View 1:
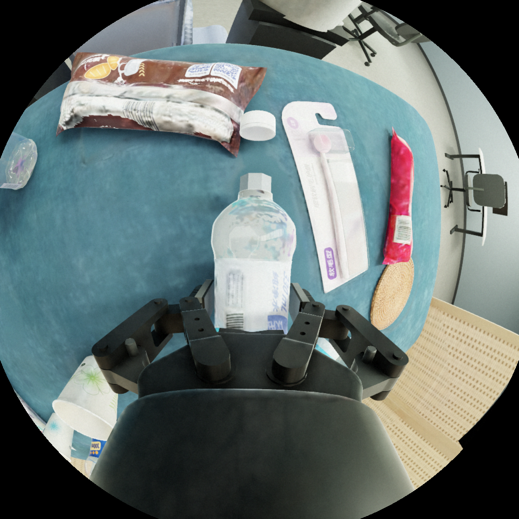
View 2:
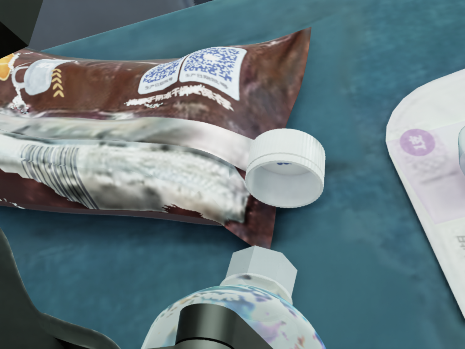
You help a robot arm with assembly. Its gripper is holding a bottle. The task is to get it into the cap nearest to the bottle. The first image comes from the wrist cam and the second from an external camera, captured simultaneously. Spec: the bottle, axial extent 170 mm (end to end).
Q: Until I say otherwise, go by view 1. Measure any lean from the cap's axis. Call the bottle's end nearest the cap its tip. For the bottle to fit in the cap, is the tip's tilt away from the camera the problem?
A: Yes
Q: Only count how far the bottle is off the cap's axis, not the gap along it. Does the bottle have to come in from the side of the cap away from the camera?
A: No
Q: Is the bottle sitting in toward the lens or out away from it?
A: in
